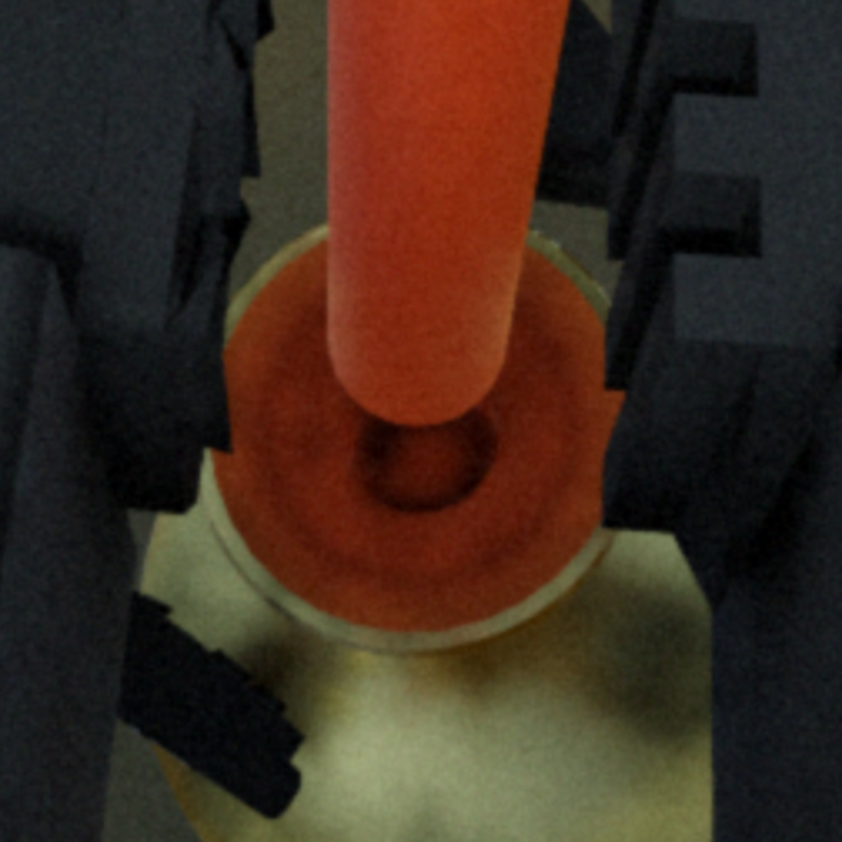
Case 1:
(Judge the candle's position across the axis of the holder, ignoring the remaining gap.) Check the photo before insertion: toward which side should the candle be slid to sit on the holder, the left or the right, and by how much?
The left, 1 mm
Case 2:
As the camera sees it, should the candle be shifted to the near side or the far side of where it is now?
the far side
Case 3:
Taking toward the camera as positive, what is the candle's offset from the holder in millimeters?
4 mm
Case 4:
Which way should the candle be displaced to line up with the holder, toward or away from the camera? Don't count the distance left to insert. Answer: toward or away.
away
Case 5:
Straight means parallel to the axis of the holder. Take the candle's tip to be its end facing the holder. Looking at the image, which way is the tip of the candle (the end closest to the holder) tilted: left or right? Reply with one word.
left
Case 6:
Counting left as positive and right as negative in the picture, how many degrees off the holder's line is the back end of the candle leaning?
-6°
